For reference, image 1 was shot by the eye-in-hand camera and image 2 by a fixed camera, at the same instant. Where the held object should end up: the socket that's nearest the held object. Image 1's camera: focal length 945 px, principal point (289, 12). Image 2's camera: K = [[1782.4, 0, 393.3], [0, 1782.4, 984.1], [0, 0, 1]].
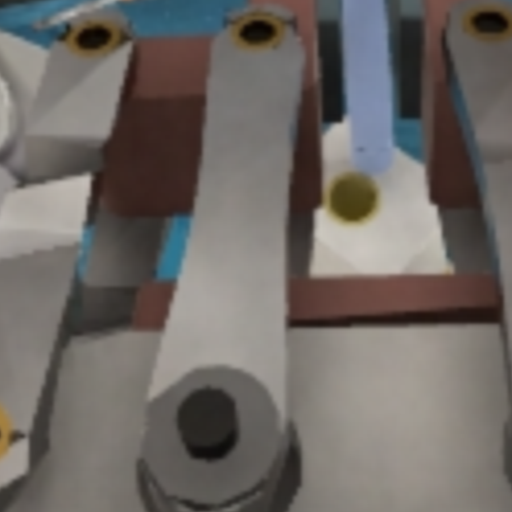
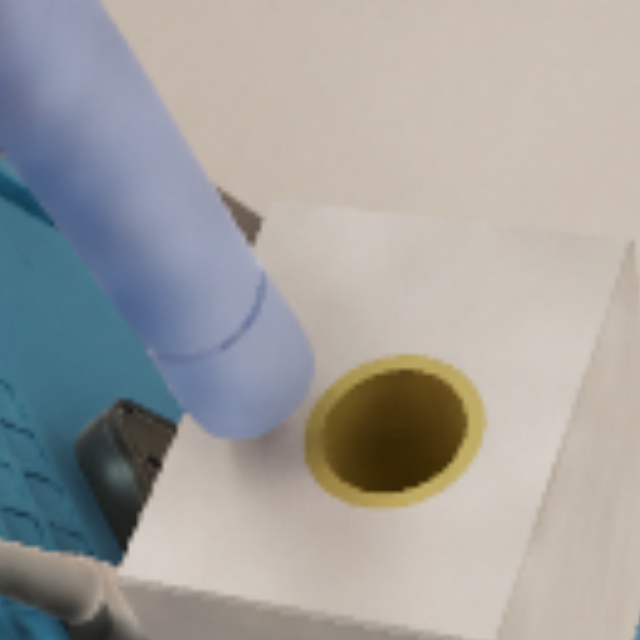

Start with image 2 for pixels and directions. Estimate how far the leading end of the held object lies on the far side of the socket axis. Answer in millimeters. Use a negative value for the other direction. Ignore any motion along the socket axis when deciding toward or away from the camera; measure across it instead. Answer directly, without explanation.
4.9
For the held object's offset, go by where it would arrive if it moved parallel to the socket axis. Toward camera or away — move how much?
4.9 mm toward the camera.
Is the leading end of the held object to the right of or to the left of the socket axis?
Left
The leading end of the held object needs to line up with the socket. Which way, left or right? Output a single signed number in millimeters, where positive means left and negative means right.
-9.0
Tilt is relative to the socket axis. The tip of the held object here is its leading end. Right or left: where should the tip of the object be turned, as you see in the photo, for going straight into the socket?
left
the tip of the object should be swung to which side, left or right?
left
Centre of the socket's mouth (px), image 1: (352, 198)
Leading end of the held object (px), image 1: (372, 159)
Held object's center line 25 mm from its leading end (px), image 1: (369, 100)
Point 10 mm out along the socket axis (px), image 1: (349, 182)
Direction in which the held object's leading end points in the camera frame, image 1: [0.10, 0.67, 0.74]
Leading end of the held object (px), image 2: (256, 388)
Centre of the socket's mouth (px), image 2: (393, 430)
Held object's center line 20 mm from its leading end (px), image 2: (141, 213)
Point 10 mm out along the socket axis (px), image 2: (367, 344)
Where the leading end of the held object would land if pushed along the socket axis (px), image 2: (271, 424)
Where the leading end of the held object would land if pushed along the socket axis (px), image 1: (373, 167)
